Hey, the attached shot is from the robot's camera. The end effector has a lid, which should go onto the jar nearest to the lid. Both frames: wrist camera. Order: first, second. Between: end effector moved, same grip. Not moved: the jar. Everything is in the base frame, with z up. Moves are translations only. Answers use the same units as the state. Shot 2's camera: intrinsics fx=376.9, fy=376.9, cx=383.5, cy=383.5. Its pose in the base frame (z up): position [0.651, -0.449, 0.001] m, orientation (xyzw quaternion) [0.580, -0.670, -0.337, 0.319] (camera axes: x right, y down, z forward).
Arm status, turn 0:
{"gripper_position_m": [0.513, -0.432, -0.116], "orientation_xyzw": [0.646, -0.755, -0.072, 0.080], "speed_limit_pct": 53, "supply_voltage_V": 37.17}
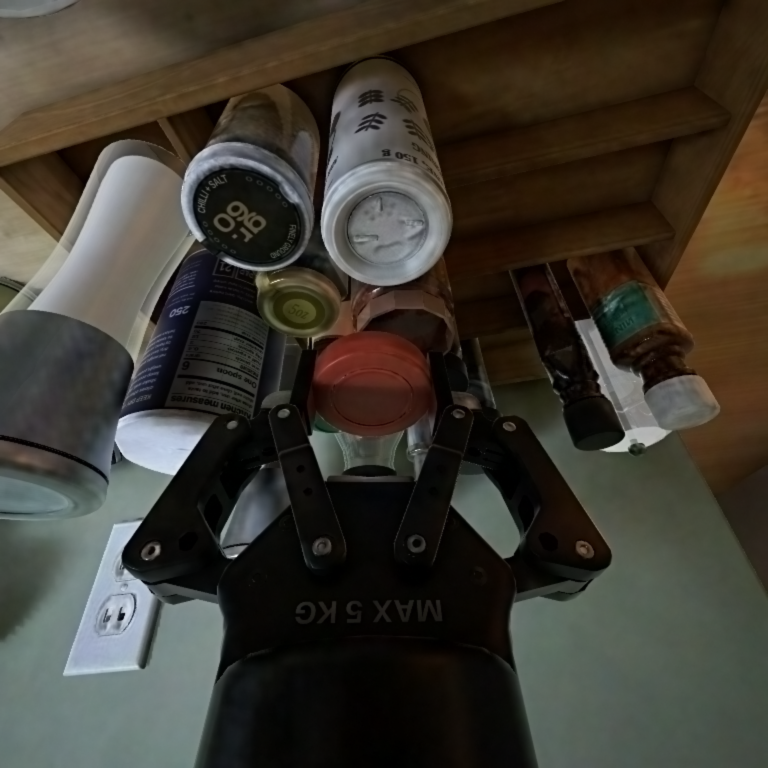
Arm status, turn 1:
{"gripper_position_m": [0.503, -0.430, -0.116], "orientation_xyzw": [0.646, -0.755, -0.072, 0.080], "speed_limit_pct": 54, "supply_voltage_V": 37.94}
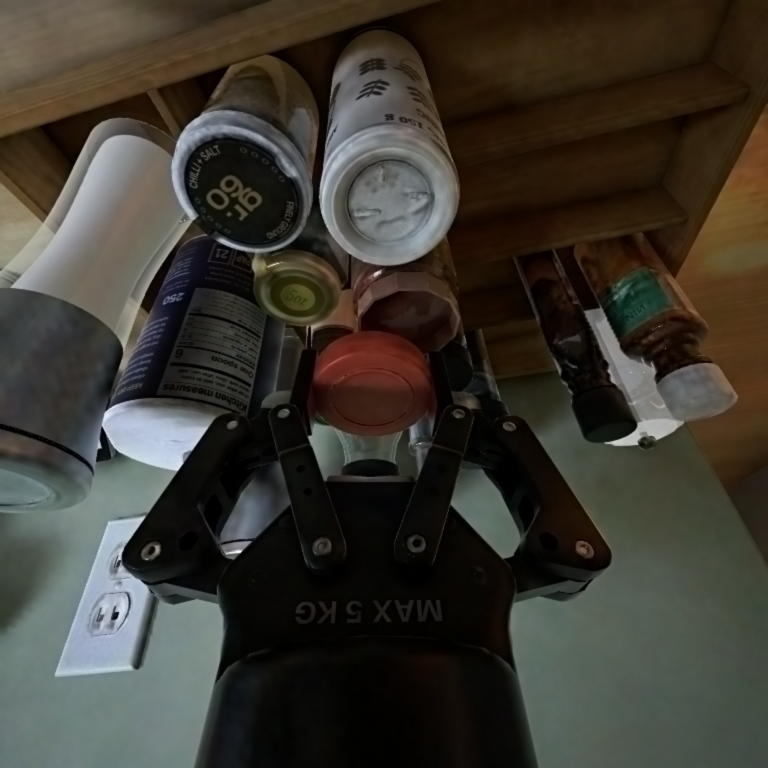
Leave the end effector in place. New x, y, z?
[0.503, -0.430, -0.116]
